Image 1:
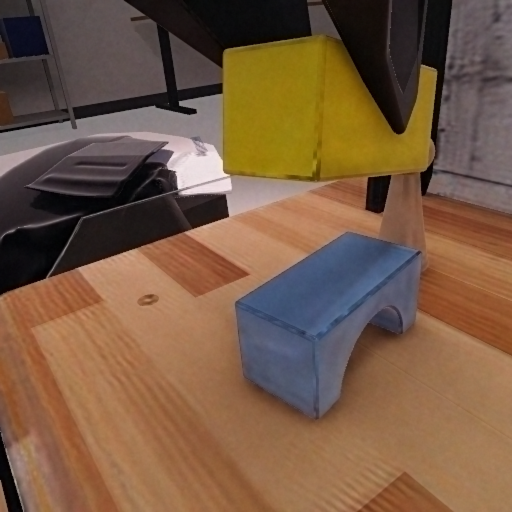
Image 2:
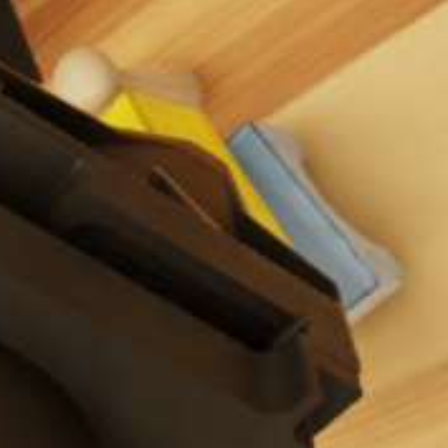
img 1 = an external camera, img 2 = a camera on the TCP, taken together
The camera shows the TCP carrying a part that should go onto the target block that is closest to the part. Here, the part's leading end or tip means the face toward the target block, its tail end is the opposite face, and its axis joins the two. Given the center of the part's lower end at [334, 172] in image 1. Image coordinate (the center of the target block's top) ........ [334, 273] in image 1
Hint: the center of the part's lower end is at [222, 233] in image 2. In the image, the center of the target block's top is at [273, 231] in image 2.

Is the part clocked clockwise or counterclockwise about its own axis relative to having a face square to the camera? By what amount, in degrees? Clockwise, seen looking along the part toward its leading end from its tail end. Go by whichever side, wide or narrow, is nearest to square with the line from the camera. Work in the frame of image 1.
32° clockwise

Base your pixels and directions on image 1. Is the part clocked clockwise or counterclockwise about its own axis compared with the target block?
Counterclockwise

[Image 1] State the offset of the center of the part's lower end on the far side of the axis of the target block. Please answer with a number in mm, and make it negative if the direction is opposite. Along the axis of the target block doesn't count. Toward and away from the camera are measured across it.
-0.5

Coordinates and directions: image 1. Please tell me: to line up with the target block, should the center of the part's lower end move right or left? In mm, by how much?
0.0 mm

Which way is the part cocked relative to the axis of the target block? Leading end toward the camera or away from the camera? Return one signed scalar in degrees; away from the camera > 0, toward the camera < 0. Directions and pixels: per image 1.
-13

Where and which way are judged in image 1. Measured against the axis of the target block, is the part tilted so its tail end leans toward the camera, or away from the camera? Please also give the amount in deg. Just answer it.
13° away

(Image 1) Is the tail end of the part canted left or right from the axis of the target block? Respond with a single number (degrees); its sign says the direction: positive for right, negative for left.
+3

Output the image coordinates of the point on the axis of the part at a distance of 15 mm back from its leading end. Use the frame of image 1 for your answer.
[337, 116]

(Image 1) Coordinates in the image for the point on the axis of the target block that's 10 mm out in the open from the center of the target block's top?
[334, 245]

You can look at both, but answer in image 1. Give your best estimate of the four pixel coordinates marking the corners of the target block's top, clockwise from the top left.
[231, 301], [347, 229], [425, 249], [316, 340]

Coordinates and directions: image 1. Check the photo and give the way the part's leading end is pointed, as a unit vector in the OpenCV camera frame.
[-0.02, 0.97, 0.25]

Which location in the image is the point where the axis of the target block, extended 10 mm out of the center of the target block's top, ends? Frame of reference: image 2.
[258, 231]

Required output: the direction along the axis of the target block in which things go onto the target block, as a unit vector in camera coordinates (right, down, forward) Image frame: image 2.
[0.51, 0.07, 0.86]

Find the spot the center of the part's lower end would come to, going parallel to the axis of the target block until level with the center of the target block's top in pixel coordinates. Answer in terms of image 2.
[275, 231]

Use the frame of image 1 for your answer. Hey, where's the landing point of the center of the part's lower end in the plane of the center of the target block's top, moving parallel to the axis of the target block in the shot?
[334, 274]
